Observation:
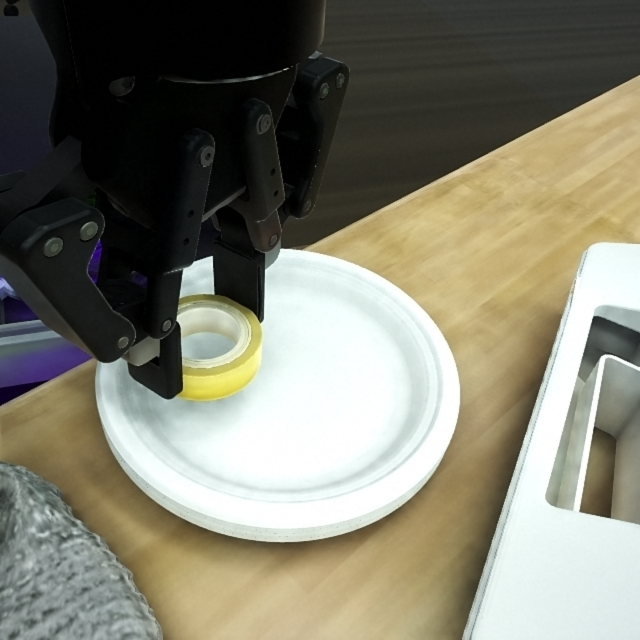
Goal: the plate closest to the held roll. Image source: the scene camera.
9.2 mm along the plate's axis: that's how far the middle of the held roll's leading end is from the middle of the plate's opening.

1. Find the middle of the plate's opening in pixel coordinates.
(283, 357)
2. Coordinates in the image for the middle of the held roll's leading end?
(204, 357)
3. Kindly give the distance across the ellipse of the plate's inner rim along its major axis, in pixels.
328
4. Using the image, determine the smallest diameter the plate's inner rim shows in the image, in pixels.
246
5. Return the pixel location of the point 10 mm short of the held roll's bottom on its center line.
(204, 340)
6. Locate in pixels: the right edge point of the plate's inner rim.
(440, 360)
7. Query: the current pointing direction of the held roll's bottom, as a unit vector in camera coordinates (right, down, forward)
[-0.09, 0.72, 0.69]
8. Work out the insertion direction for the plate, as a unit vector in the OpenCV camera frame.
[-0.10, 0.71, 0.70]
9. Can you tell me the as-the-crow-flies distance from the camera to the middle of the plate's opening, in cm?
28.1 cm
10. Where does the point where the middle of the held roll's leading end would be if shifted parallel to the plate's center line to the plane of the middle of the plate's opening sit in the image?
(205, 372)
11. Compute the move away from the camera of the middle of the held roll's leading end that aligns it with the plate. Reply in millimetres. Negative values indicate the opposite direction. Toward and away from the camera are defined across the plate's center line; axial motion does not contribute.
9.6
